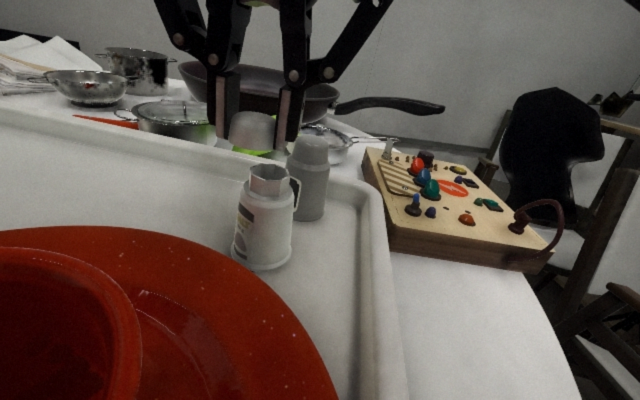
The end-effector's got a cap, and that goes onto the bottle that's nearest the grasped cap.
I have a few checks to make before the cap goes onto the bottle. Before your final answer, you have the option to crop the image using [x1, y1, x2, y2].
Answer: [200, 90, 320, 210]
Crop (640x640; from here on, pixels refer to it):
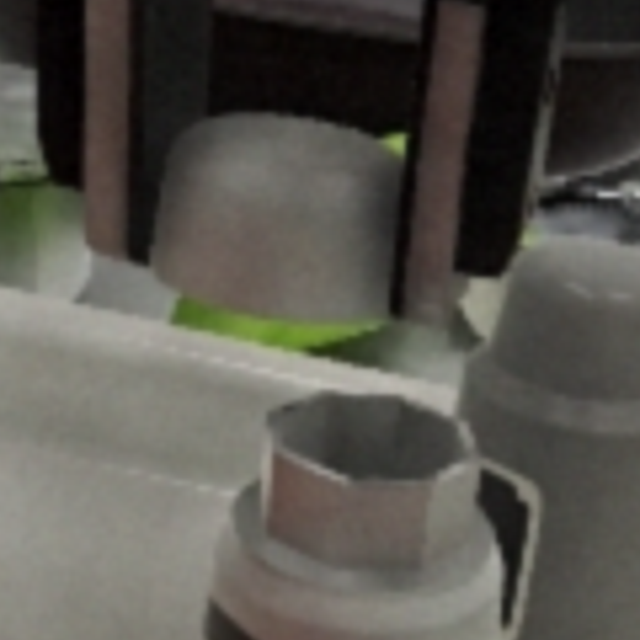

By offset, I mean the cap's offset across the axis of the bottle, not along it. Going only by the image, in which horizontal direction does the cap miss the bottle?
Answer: Leftward

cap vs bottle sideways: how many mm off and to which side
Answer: 12 mm, left

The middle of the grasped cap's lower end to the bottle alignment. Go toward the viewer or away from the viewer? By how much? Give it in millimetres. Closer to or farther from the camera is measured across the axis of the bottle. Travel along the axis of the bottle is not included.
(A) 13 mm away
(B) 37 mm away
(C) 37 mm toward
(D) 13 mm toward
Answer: D

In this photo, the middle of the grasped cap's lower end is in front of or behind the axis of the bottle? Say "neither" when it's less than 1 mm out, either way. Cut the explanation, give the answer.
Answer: Behind

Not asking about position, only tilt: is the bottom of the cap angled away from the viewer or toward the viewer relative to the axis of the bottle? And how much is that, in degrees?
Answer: Toward, 1.3 deg
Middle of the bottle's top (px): (374, 436)
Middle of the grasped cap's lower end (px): (288, 274)
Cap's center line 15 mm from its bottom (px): (298, 151)
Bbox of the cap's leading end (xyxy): [148, 230, 421, 325]
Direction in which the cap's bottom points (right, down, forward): [-0.19, 0.86, 0.48]
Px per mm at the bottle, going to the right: 8.5
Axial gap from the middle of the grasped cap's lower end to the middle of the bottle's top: 14 mm
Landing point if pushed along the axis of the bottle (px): (280, 382)
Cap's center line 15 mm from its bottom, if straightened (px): (297, 152)
